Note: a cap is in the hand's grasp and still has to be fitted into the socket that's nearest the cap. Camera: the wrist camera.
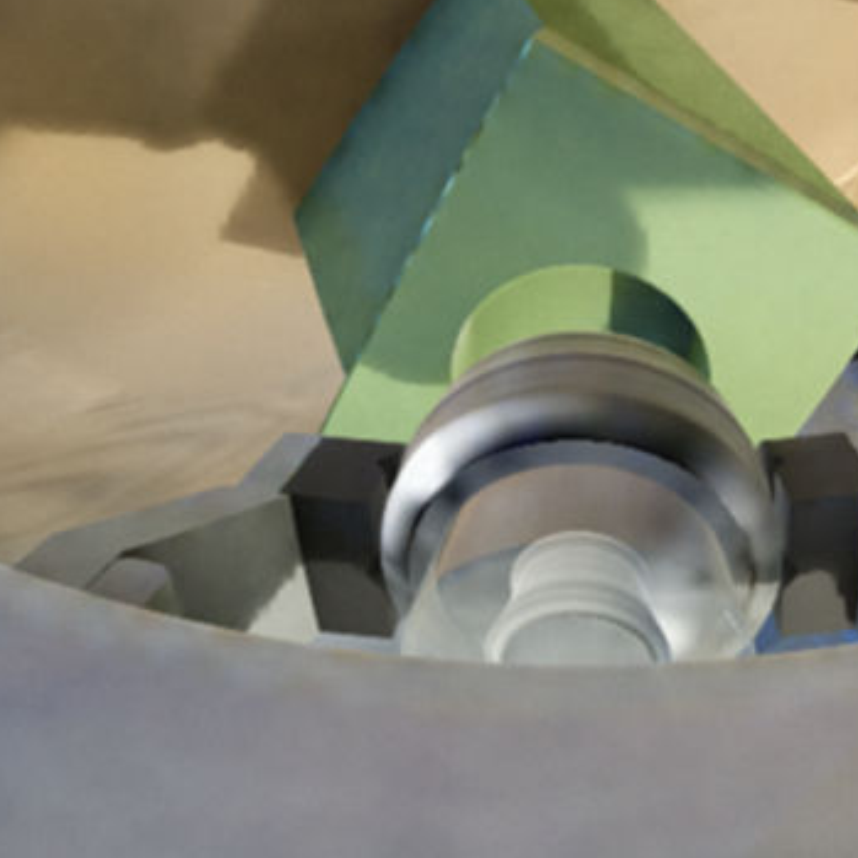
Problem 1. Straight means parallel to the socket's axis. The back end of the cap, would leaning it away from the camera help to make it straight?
Yes
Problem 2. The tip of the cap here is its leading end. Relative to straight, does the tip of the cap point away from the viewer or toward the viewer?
away
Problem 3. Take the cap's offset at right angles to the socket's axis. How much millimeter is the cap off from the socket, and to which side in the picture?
0.9 mm to the right
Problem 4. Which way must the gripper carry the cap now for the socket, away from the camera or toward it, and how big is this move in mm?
Away from the camera, 4.6 mm.
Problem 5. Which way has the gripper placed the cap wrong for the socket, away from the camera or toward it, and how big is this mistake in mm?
Toward the camera, 4.6 mm.
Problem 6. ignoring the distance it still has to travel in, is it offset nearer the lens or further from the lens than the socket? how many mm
nearer the lens, 4.6 mm
